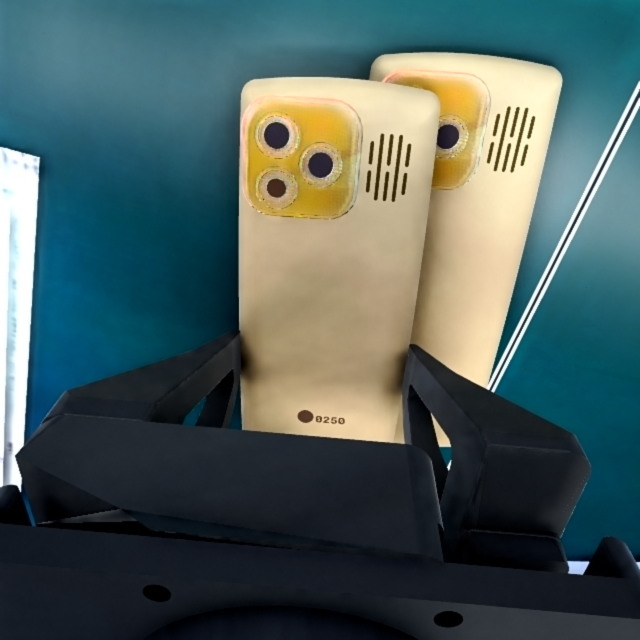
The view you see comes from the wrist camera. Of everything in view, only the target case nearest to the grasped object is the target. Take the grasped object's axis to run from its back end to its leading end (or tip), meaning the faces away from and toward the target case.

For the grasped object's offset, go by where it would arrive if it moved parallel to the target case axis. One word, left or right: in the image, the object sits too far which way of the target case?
left
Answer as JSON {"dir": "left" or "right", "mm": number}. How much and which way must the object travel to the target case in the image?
{"dir": "right", "mm": 33.7}
